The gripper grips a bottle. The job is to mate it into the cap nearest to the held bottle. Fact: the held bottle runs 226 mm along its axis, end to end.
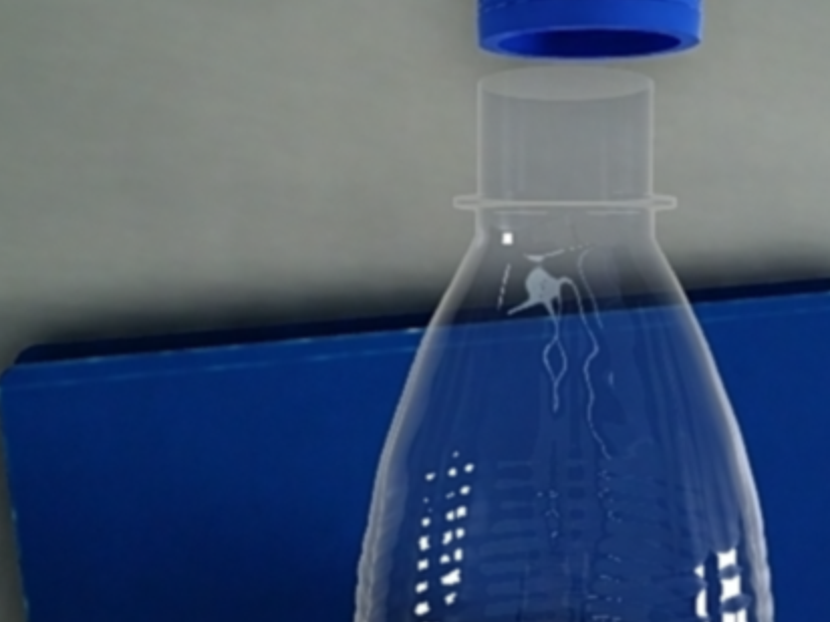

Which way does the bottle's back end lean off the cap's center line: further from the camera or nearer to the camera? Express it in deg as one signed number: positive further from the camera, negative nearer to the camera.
-5
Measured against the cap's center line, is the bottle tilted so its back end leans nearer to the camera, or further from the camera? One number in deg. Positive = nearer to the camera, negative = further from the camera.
5
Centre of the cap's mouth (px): [588, 44]
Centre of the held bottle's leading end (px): [565, 84]
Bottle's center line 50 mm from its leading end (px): [563, 428]
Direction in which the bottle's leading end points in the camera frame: [0.00, -1.00, -0.06]
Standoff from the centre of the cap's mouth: 0.56 cm
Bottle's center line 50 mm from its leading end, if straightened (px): [565, 421]
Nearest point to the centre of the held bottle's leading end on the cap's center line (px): [588, 84]
